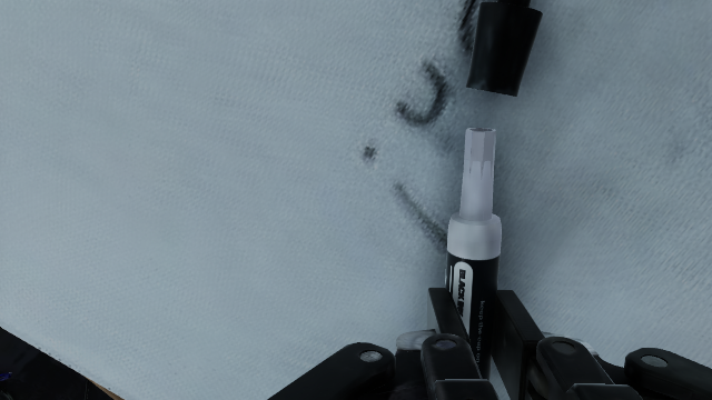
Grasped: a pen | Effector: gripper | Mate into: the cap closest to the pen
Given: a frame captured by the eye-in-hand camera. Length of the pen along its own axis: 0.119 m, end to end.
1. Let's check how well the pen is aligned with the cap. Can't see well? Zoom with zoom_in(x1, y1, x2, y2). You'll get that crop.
zoom_in(370, 70, 590, 290)
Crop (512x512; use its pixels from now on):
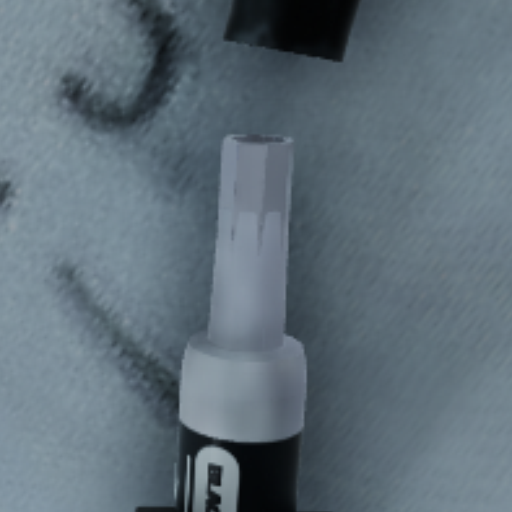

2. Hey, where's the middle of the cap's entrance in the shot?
[281, 51]

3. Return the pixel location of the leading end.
[258, 139]

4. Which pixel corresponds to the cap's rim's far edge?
[281, 51]

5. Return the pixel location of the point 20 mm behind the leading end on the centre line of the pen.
[248, 289]

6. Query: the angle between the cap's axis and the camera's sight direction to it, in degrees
89.9

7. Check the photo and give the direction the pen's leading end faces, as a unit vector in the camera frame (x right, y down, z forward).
[-0.01, -0.96, -0.28]

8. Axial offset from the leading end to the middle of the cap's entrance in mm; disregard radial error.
11.3 mm

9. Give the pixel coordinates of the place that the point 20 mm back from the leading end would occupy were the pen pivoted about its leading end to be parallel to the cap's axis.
[221, 288]

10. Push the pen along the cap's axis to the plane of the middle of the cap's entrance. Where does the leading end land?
[280, 50]

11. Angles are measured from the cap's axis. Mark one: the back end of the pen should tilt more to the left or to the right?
left

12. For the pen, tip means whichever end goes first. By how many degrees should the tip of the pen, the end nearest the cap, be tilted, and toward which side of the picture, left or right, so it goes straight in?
10.0° to the right
